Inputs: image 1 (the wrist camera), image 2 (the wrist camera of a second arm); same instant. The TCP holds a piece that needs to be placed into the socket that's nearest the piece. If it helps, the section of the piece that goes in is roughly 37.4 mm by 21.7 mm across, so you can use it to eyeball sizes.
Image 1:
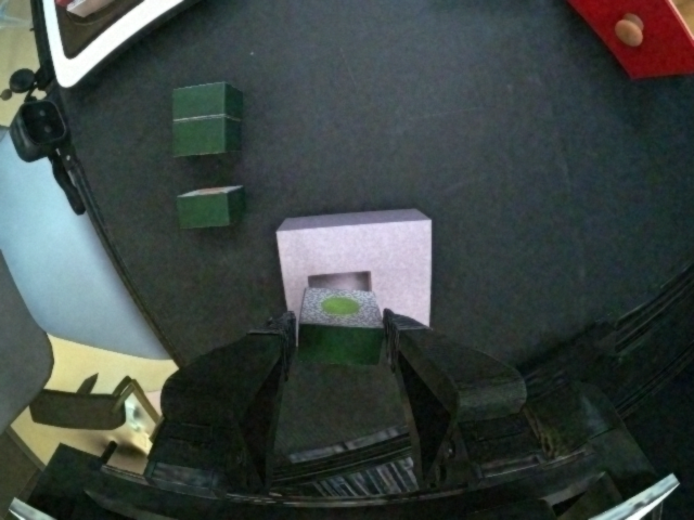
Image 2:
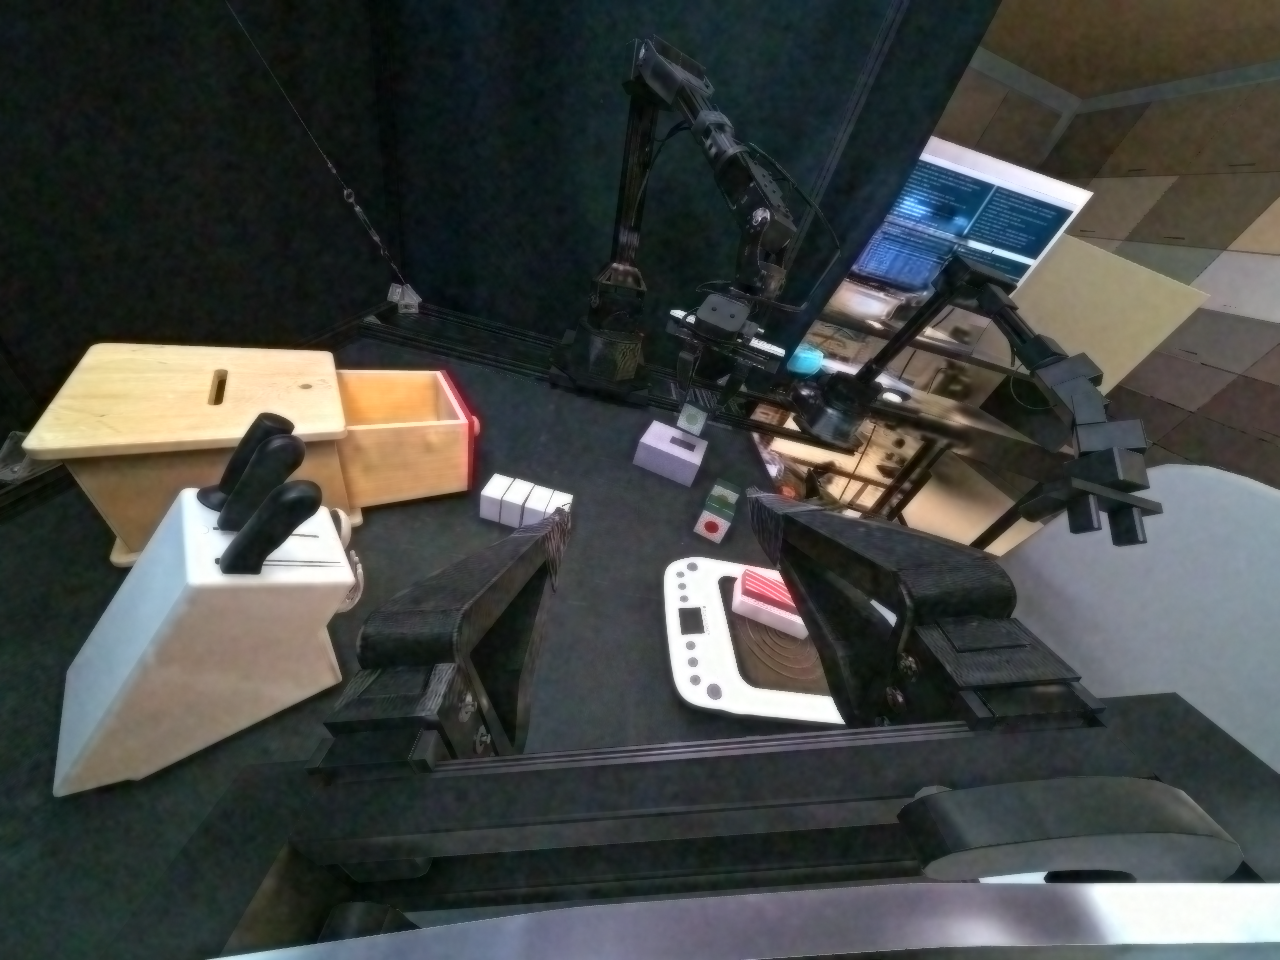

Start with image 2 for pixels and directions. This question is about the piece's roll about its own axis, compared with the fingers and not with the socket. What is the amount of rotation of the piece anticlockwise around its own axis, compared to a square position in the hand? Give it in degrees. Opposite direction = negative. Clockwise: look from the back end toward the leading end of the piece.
-3.9

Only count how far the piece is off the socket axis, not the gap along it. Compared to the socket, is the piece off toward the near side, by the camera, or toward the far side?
Toward the near side, 3.6 mm.

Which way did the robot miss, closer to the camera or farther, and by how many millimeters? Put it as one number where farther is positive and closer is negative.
-3.6 mm

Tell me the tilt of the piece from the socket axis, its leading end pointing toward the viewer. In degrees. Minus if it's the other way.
+1.2

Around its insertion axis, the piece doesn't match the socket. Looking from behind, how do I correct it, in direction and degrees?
Counter-clockwise by 8.9°

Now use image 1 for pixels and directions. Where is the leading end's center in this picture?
(338, 306)

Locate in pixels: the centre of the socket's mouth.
(340, 290)

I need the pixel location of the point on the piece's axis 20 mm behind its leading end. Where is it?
(338, 325)

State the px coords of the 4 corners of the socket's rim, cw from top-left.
(307, 275), (370, 270), (372, 304), (311, 309)

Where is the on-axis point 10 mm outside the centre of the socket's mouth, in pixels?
(340, 297)

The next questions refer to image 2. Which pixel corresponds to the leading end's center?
(689, 429)

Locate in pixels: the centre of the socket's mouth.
(682, 443)

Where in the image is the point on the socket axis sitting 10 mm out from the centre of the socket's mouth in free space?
(684, 438)

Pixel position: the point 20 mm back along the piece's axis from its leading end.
(694, 417)

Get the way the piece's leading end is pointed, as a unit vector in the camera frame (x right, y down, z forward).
[-0.28, 0.79, 0.55]

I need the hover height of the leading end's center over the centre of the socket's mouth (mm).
29.0 mm

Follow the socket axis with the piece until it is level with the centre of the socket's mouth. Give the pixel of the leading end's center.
(683, 445)

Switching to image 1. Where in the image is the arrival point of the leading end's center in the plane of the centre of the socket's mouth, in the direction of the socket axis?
(337, 285)

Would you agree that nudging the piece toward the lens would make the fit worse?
Yes

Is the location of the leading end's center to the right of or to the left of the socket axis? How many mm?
Left, 1.6 mm

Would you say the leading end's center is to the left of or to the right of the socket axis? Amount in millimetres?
Left, 1.6 mm
